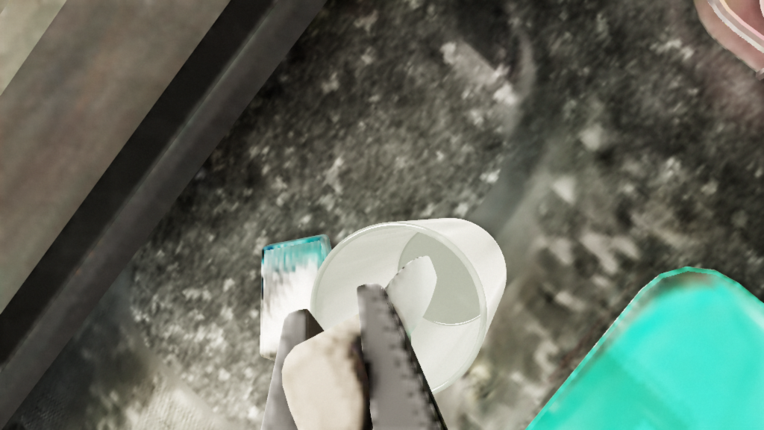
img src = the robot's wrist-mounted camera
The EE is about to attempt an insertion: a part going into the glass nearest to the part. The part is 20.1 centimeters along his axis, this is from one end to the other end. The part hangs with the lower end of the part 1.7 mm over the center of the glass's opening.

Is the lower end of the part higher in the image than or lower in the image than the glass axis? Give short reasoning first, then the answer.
Leading end at (431, 267), glass at (395, 312)
Gap along the axis ≈ 1.7 mm
Pushed straight in, it lands at (432, 267)
Its miss has a component of 45.9 px up in the image
Scale that way ≈ 2.71 px/mm
Offset = 45.9 / 2.71 = 16.9 mm
Answer: Higher
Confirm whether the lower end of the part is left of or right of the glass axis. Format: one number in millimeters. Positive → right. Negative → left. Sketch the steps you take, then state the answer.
Leading end at (431, 267), glass at (395, 312)
Gap along the axis ≈ 1.7 mm
Pushed straight in, it lands at (432, 267)
Its miss has a component of 36.9 px right
Scale that way ≈ 2.67 px/mm
Offset = 36.9 / 2.67 = 13.8 mm
Answer: 13.8
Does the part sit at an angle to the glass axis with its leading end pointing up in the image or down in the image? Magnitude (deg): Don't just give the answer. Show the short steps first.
Leading end at (431, 267)
50 mm back along its center line: (419, 276)
If it were straight, that would be at (402, 283)
The difference has a component of 7.1 px up in the image
At about 3.29 px/mm, that's 7.1 / 3.29 = 2.2 mm
Its tail end leans asin(2.2 / 50) = 3° that way, so its leading end points down in the image
Answer: Down, 3°
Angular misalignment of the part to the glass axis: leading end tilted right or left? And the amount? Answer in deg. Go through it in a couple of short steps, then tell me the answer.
Leading end at (431, 267)
50 mm back along its center line: (419, 276)
If it were straight, that would be at (402, 283)
The difference has a component of 16.9 px right
At about 3.23 px/mm, that's 16.9 / 3.23 = 5.2 mm
Its tail end leans asin(5.2 / 50) = 6° that way, so its leading end points left
Answer: Left, 6°
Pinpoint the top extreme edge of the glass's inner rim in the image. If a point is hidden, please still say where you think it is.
(395, 227)
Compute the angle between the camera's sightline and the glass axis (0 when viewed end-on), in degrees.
15°
